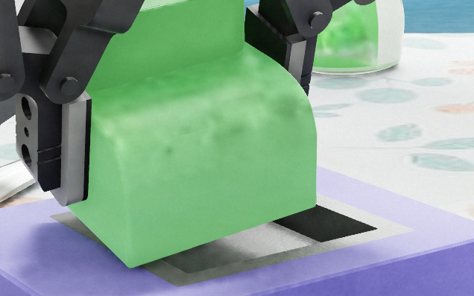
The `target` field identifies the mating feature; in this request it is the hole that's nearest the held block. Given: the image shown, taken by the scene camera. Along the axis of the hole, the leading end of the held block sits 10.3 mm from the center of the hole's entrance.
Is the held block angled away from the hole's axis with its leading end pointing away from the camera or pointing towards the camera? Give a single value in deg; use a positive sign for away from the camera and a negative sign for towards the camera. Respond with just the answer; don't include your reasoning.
14

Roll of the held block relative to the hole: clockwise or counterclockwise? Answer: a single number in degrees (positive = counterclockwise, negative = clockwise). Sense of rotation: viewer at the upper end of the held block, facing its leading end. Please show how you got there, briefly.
Across its leading end, its midline runs from (78, 219) to (260, 163)
Matched to the hole, that would run from (78, 220) to (259, 162)
So it's rolled about 1° clockwise
Answer: -1

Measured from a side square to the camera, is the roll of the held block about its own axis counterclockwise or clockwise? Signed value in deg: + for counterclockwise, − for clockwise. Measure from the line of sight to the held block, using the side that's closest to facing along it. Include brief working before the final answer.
Across its leading end, its midline runs from (78, 219) to (260, 163)
Square to the camera, that would run from (67, 194) to (276, 186)
So it's rolled about 29° counterclockwise
Answer: 29

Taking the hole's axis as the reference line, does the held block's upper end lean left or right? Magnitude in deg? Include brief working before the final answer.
Leading end at (172, 190)
50 mm back along its center line: (166, 35)
If it were straight, that would be at (165, 22)
The difference has a component of 1.9 px right
At about 3.55 px/mm, that's 1.9 / 3.55 = 0.5 mm
Its upper end leans asin(0.5 / 50) = 1° that way, so its leading end points left
Answer: right, 1°
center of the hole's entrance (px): (226, 222)
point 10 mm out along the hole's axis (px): (225, 190)
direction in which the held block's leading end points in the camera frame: [0.01, 0.88, 0.47]
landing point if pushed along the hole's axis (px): (173, 224)
